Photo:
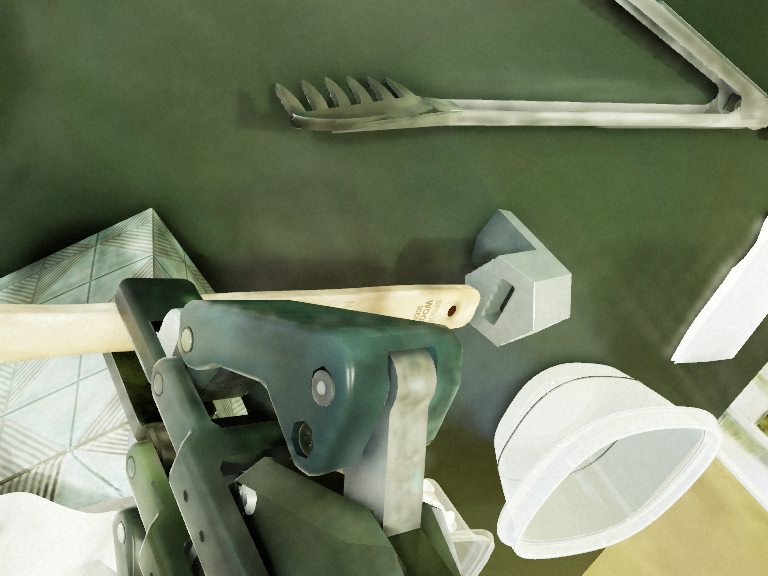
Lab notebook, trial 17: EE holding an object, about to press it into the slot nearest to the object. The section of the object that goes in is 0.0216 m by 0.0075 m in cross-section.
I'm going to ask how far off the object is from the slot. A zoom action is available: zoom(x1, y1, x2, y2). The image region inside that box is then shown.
zoom(350, 180, 550, 380)
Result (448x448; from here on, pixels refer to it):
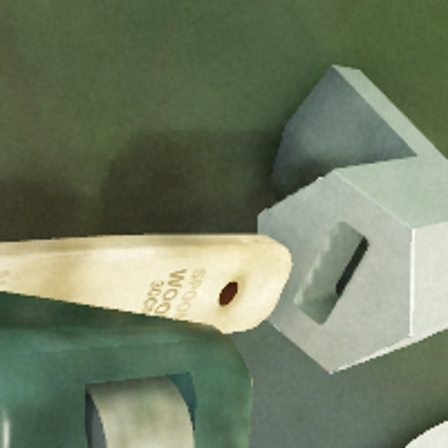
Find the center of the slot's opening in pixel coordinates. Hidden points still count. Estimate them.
(330, 273)
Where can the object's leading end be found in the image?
(274, 281)
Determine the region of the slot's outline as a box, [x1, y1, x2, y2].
[291, 216, 371, 328]
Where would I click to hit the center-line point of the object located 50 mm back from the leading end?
(126, 291)
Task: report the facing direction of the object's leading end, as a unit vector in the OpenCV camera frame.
[0.69, -0.02, 0.72]
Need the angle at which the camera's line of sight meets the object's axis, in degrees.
35°
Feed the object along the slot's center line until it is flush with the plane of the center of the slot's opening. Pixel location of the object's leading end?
(279, 279)
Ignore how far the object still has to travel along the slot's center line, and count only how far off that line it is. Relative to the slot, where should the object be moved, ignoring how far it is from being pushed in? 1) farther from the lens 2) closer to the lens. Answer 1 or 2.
2
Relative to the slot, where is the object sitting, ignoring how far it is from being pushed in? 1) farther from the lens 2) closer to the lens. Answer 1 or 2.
1
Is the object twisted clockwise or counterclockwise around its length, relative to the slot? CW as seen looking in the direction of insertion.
counterclockwise
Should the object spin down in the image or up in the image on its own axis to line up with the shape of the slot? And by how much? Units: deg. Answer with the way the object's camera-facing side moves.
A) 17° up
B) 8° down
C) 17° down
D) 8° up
B
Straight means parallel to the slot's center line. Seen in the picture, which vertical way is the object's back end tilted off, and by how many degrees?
Up, 6°
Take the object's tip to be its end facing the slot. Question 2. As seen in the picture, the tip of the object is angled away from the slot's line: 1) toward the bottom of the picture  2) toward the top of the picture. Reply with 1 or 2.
1
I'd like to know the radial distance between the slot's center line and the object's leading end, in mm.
13.5 mm
